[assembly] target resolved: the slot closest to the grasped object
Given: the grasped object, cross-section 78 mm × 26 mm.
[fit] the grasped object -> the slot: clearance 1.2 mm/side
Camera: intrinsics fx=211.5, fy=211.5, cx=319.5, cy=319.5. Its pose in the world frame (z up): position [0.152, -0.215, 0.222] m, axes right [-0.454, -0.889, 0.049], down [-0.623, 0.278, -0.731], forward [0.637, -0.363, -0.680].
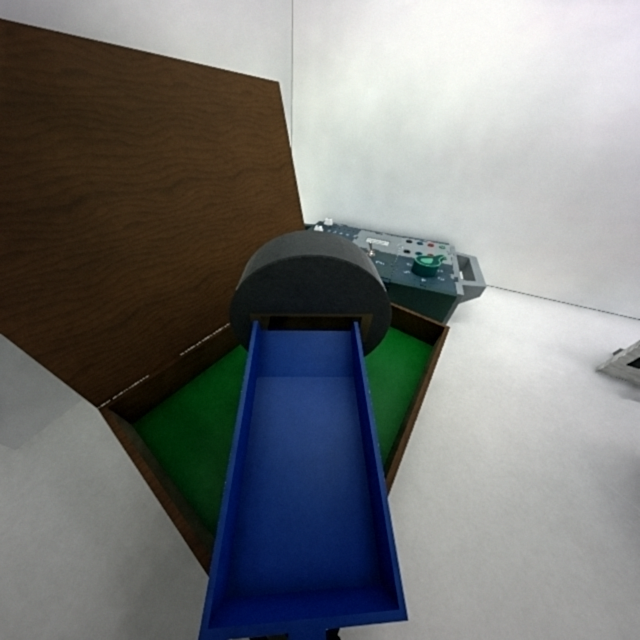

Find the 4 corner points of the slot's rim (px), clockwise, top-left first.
[260, 316], [362, 316], [356, 340], [265, 340]
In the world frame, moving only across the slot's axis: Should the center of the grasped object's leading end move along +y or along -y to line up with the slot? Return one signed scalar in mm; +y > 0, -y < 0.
-4.2
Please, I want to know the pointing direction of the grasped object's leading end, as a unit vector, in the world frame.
[0.89, -0.40, 0.20]
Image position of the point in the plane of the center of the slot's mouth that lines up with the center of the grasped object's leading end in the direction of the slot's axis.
[306, 324]
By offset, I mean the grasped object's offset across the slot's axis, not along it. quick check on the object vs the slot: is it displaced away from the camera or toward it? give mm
toward the camera, 5.1 mm
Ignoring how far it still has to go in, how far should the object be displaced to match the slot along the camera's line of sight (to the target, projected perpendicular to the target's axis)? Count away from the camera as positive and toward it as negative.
+5.1 mm
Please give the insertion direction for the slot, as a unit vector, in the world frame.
[0.91, -0.42, 0.00]
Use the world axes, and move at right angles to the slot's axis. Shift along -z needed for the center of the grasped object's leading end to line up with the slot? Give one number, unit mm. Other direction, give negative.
5.0
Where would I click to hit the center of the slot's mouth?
[312, 329]
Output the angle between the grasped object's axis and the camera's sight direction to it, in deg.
58
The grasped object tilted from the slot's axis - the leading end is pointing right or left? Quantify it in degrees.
0 deg
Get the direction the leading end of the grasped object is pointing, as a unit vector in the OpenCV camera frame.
[-0.04, -0.82, 0.58]
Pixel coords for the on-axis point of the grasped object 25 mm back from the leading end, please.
[306, 359]
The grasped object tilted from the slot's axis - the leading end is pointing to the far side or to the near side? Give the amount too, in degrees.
12 deg to the near side
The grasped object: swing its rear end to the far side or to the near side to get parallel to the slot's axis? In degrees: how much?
12 deg to the near side
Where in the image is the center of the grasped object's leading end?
[306, 330]
